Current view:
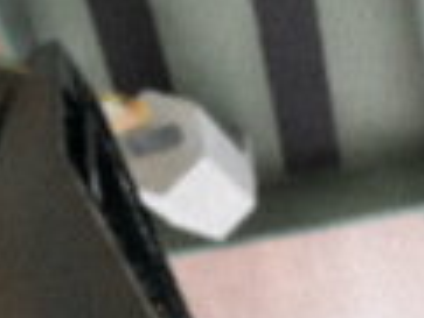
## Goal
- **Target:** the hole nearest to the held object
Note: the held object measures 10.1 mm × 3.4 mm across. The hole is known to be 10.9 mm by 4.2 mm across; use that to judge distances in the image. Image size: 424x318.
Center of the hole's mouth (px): [153, 141]
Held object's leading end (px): [123, 120]
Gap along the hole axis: 0.001 m
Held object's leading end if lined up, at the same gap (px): [151, 139]
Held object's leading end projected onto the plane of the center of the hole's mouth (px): [126, 122]
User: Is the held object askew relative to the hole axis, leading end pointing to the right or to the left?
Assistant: Left
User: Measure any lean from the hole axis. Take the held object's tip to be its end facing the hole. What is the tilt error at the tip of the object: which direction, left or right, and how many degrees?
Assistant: Left, 3.3°
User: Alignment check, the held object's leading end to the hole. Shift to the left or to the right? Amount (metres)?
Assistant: Right, 0.005 m
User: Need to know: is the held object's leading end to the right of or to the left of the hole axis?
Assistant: Left
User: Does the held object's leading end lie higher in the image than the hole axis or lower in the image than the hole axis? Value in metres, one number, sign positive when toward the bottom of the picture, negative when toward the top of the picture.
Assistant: -0.004
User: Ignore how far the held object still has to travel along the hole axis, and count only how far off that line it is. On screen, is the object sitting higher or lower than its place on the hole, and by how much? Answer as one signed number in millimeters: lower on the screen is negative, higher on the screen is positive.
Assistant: +4 mm
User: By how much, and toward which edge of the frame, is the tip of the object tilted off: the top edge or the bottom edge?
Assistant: 12.7° toward the top edge
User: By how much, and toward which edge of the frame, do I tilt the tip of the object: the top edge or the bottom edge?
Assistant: 12.7° toward the bottom edge
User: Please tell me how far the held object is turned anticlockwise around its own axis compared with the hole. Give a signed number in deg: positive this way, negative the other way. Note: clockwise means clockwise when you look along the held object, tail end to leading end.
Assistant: 6.9
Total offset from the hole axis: 0.006 m
